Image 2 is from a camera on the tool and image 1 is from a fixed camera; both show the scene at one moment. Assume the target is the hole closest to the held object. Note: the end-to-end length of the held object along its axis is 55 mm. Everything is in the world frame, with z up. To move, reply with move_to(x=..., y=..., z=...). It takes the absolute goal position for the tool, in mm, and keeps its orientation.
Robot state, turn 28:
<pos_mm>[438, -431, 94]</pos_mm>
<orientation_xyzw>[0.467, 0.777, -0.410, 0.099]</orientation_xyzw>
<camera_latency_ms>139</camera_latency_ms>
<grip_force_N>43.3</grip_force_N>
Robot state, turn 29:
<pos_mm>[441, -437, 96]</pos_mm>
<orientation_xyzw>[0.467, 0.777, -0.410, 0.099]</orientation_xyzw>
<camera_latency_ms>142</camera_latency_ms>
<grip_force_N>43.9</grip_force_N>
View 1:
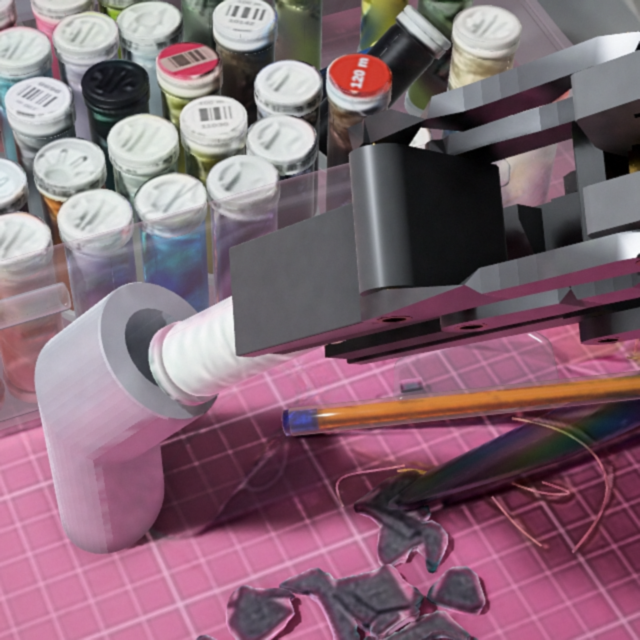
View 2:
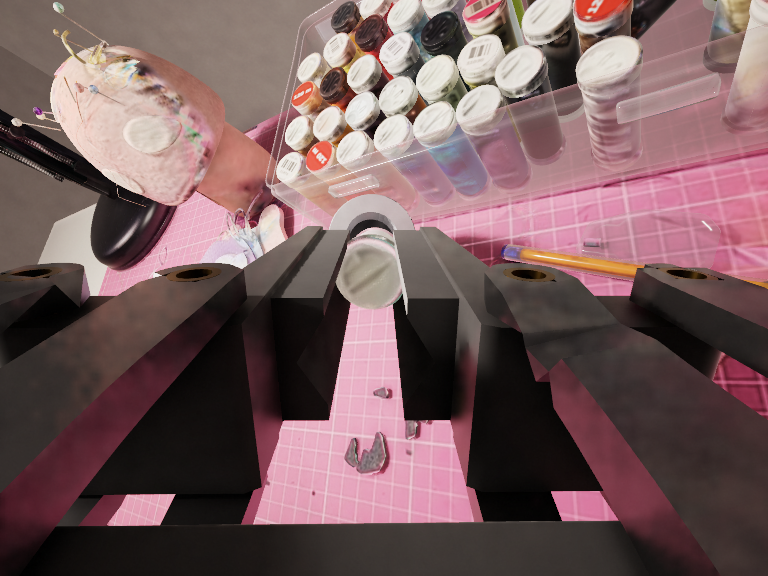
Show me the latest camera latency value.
142 ms
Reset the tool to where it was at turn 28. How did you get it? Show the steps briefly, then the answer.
Now at [441, -437, 96]
Move by [-3, 6, -2]
x: 441 - 3 = 438
y: -437 + 6 = -431
z: 96 - 2 = 94
So: move_to(x=438, y=-431, z=94)
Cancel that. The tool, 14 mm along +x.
move_to(x=455, y=-437, z=96)
